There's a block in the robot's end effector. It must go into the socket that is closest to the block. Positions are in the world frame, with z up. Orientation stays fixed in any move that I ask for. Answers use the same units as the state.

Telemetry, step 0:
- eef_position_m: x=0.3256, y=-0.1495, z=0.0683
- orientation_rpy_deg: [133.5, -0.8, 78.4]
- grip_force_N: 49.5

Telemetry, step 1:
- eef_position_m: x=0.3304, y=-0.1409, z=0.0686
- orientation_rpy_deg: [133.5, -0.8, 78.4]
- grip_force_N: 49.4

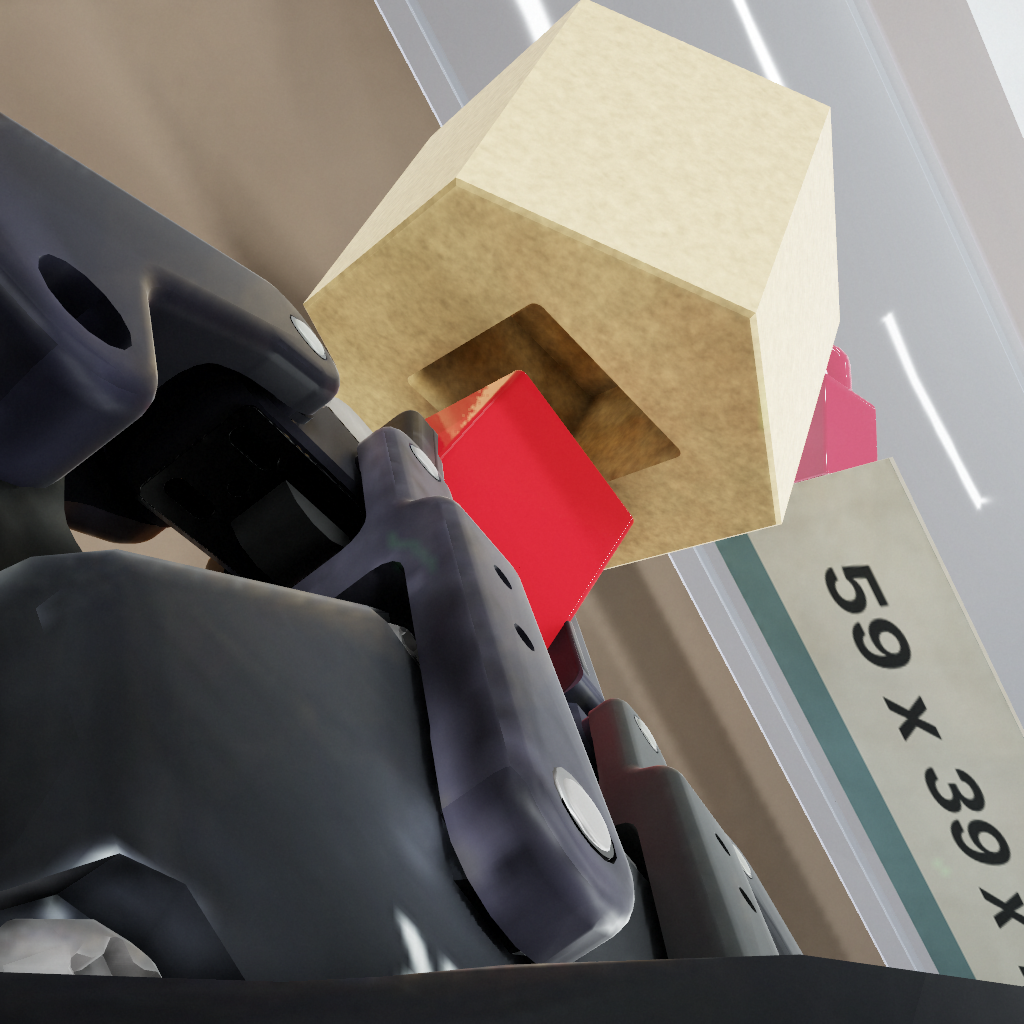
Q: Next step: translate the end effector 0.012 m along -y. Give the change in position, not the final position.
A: x=0.0000, y=-0.0120, z=0.0000
